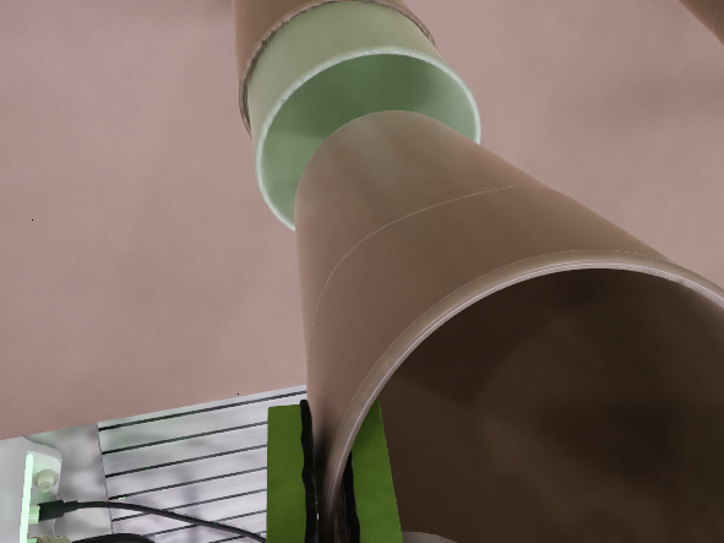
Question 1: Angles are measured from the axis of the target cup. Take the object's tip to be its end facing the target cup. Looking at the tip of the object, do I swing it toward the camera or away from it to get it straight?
Toward
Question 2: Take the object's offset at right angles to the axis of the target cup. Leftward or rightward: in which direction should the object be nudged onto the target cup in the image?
Rightward
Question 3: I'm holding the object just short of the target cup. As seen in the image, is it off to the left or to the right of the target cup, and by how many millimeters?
To the left, 1.2 mm
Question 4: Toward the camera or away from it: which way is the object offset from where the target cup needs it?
Toward
